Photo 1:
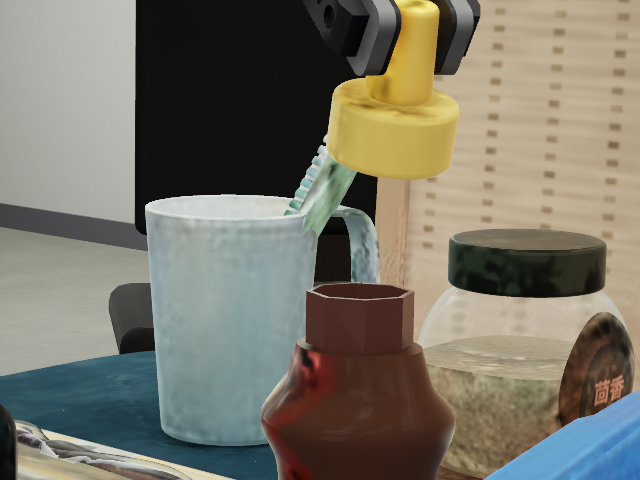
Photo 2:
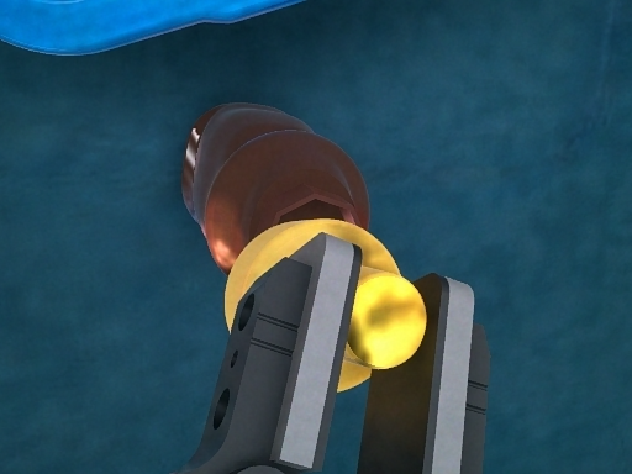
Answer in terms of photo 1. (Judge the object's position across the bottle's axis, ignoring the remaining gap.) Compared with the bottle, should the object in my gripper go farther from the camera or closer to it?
It should go closer to the camera.

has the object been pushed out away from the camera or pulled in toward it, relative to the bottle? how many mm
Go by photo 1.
pushed out away from the camera, 11 mm

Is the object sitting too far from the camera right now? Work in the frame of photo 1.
Yes

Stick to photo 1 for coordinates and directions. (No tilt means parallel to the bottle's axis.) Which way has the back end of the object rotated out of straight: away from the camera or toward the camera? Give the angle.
Toward the camera, 14°

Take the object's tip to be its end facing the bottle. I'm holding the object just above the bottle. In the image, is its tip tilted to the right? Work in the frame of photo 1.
No

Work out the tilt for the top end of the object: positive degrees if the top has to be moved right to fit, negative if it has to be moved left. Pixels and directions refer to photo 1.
-7°

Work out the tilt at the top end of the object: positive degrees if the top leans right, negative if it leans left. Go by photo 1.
+7°

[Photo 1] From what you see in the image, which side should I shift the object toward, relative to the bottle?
The left

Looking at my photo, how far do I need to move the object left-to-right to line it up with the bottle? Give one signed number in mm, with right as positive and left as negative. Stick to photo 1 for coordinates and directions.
-7 mm

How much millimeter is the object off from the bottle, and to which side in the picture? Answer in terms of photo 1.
7 mm to the right
